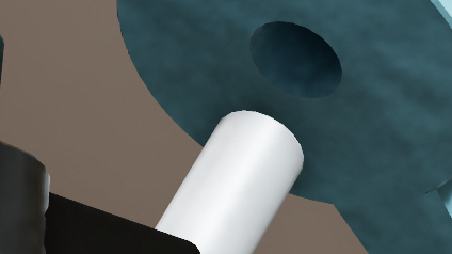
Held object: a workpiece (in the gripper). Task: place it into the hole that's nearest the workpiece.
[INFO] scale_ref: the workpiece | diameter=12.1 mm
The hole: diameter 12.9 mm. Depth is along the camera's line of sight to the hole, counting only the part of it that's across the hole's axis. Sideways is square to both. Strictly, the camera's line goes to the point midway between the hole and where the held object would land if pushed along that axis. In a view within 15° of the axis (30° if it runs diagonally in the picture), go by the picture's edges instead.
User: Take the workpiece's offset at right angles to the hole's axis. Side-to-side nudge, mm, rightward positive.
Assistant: -1.8 mm
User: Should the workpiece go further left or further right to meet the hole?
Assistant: left
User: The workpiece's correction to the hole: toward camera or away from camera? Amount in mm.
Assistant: Toward camera, 2.9 mm.
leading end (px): (260, 145)
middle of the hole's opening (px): (295, 60)
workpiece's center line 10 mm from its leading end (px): (229, 198)
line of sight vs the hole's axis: 49°
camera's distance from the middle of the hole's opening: 52.6 cm
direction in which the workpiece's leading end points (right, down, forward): [0.37, -0.65, 0.67]
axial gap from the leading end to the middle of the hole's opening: 12.8 mm
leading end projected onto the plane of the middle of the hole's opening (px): (300, 80)
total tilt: 0°
